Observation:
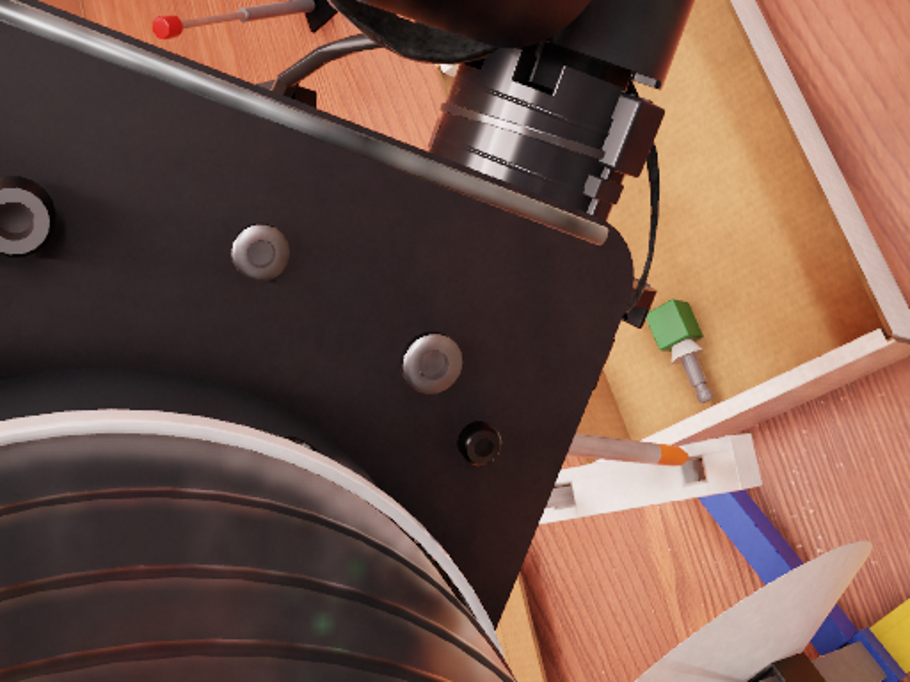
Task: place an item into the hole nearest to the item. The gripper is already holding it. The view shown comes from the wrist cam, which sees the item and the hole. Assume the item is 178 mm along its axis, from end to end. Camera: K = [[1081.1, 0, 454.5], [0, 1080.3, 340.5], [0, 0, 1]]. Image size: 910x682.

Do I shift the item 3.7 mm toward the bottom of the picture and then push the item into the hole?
Not yet. Swing the item's tail end 6° toward the bottom of the picture and 8° toward the viewer, pivoting on its leading end. Then make that move, and guide it straight in.

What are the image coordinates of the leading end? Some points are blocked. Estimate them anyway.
(685, 457)

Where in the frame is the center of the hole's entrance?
(692, 471)

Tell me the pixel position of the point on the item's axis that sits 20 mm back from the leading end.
(638, 452)

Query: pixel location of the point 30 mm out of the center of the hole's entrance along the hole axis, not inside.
(637, 476)

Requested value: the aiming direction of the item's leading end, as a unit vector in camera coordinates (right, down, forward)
[0.71, 0.14, 0.69]

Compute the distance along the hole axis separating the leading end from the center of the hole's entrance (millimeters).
4.3

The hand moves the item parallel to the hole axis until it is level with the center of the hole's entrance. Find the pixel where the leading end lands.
(692, 456)

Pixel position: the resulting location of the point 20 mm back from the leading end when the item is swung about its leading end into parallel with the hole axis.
(648, 459)

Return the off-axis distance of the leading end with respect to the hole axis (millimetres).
3.7
